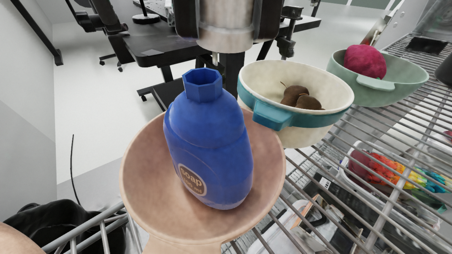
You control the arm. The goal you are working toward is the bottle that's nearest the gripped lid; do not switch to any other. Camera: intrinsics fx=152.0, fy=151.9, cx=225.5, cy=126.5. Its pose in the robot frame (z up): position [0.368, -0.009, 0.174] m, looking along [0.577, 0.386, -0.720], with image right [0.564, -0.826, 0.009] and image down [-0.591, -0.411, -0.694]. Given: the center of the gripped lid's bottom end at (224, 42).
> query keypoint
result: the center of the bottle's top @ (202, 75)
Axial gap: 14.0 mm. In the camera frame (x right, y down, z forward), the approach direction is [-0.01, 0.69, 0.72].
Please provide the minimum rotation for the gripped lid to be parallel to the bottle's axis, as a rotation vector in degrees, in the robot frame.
[-3, -2, 0]
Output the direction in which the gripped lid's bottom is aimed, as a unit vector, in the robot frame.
[-0.03, 0.06, -1.00]
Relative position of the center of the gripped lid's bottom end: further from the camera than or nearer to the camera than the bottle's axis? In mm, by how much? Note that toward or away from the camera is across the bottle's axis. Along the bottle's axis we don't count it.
Further, 2.4 mm
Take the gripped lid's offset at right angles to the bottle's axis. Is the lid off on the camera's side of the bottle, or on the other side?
the other side
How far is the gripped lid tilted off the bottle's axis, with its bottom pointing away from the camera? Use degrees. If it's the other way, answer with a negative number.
1
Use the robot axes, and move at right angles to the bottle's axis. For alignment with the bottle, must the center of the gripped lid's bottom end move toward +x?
No
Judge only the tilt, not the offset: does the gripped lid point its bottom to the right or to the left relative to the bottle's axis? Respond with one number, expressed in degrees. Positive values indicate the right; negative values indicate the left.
-4
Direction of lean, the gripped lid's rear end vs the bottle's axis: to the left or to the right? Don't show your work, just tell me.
Right
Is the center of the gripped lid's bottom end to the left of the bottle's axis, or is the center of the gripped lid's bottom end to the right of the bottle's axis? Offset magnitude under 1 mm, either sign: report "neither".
Right
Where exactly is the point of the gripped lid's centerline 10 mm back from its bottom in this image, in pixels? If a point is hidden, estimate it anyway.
(226, 14)
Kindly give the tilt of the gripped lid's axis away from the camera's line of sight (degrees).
72 degrees
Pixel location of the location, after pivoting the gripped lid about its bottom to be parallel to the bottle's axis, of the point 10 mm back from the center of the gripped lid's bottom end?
(224, 14)
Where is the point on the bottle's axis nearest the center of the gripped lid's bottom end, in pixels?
(198, 44)
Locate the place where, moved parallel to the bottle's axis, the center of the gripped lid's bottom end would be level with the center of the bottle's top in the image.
(224, 72)
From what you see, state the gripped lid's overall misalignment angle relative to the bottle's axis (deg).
4 degrees
